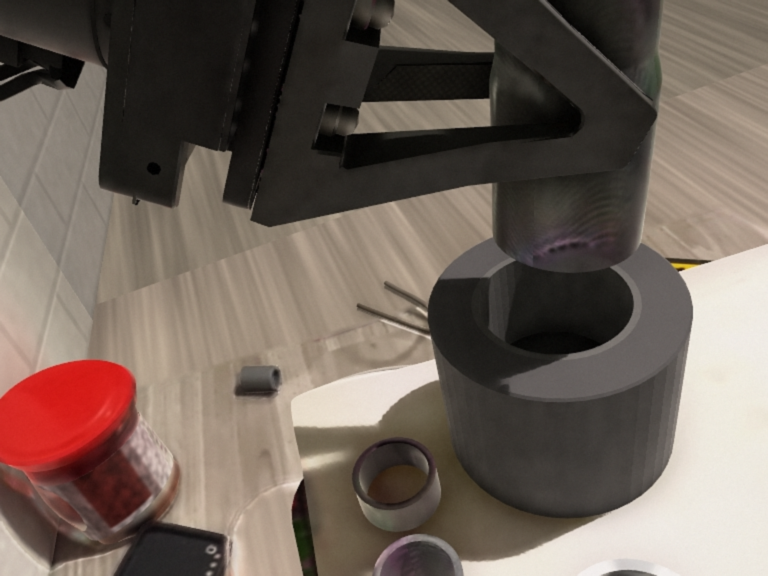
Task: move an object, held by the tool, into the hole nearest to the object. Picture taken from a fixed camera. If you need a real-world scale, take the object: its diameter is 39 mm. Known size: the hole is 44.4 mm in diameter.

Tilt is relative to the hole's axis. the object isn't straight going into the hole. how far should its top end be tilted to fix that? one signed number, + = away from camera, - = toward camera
-4°
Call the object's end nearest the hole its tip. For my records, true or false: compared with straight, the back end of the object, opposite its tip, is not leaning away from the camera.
False
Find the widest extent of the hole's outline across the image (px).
155
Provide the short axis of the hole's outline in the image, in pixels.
101
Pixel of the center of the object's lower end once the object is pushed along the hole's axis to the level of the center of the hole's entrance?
[566, 300]
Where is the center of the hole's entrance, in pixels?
[553, 299]
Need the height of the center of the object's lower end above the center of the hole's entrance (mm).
25.5
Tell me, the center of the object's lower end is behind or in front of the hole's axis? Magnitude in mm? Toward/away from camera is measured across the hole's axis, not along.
0.1 mm in front
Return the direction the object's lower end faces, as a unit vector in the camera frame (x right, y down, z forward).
[0.12, 0.79, 0.61]
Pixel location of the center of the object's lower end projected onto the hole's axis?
[551, 231]
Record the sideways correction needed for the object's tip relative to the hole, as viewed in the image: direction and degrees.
Right, 3°
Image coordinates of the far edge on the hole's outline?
[553, 252]
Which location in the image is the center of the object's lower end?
[565, 230]
